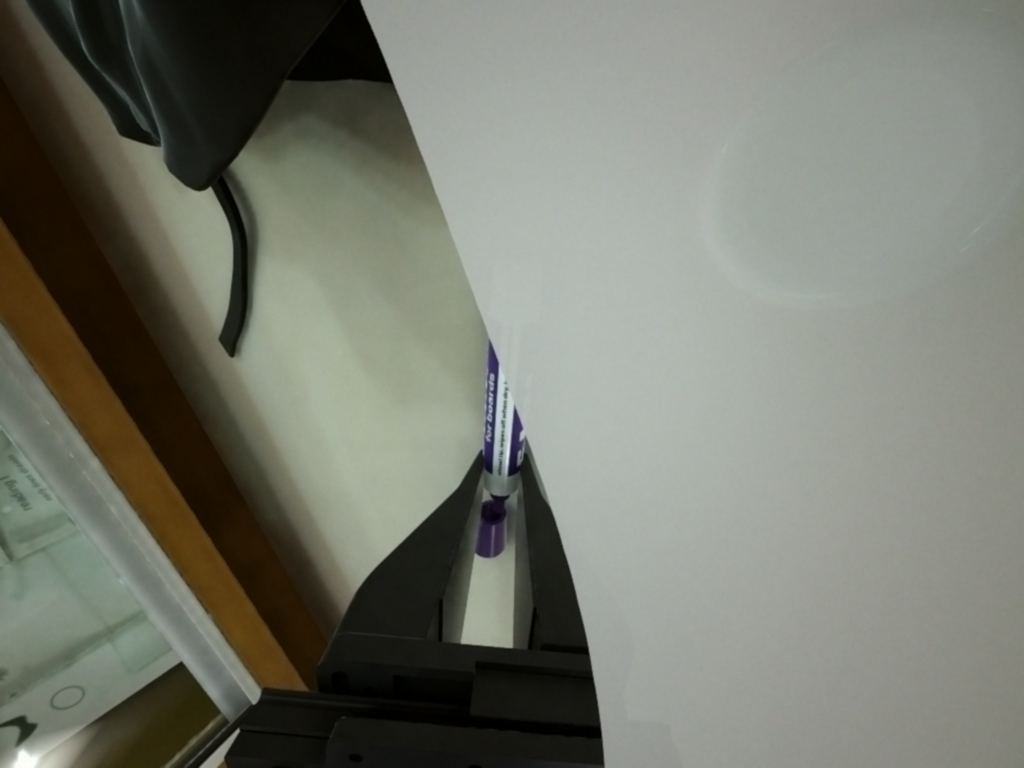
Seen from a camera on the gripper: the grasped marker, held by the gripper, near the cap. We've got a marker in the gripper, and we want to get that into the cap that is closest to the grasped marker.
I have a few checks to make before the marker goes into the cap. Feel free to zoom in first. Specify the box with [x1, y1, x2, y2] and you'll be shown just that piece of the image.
[450, 470, 550, 570]
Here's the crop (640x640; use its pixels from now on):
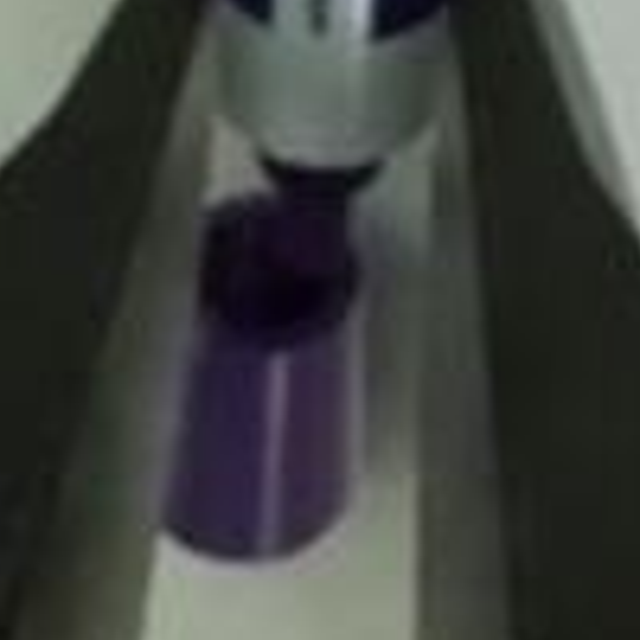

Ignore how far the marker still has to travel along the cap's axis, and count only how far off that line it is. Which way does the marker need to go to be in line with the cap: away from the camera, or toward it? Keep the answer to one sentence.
It needs to go away from the camera.

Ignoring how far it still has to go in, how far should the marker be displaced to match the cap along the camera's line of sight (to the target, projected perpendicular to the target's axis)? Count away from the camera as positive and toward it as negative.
+6 mm

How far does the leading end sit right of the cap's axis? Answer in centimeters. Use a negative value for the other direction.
0.4

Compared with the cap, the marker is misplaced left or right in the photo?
Right
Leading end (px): (311, 268)
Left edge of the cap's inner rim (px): (188, 261)
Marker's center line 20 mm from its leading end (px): (327, 67)
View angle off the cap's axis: 40.2°
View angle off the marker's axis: 40.0°
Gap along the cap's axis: 0.7 cm
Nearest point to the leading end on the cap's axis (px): (267, 200)
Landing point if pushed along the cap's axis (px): (304, 336)
